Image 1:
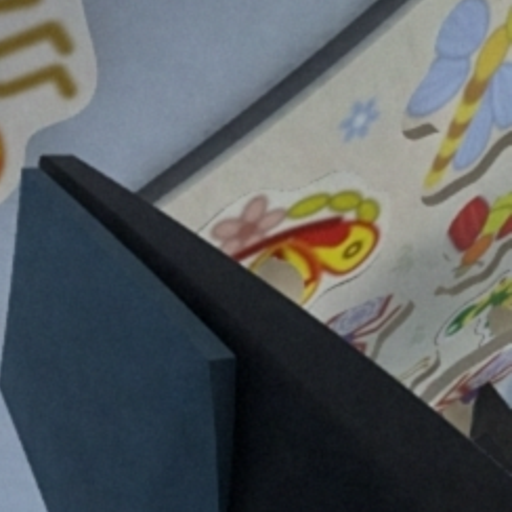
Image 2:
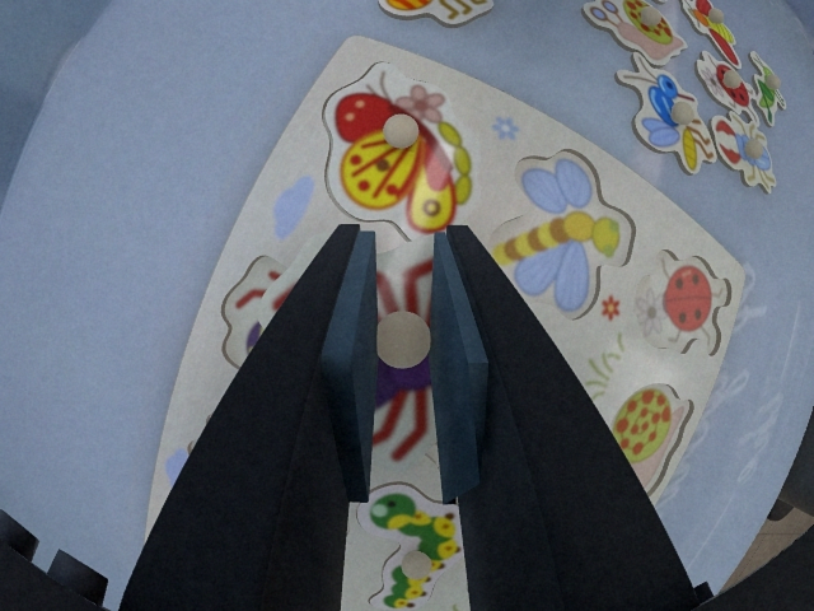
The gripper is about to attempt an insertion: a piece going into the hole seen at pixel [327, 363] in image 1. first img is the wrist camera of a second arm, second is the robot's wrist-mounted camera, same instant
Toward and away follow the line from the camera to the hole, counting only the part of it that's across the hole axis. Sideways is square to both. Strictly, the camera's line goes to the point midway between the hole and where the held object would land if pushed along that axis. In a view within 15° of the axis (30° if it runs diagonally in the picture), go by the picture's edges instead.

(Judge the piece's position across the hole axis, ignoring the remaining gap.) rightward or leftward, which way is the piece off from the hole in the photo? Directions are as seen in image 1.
rightward

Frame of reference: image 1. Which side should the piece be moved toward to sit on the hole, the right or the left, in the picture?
left

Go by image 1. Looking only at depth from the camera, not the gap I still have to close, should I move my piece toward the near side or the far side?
Toward the far side.

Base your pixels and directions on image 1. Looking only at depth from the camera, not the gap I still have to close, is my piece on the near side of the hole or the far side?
It's on the near side.
